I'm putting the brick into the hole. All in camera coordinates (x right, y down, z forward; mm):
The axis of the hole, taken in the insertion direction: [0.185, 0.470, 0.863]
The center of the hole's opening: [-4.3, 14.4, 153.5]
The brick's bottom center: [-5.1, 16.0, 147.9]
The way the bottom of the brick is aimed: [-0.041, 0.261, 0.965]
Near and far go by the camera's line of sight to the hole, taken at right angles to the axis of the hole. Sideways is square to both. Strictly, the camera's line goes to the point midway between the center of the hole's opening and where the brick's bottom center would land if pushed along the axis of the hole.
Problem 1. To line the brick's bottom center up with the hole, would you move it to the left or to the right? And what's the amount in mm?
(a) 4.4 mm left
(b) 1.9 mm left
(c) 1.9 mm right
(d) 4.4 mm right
c
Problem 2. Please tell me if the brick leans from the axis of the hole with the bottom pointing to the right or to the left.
left
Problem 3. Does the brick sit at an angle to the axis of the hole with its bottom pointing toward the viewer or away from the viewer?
away
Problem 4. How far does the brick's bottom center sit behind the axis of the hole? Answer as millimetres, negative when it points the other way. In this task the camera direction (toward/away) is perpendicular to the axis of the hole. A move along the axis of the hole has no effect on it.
-3.6
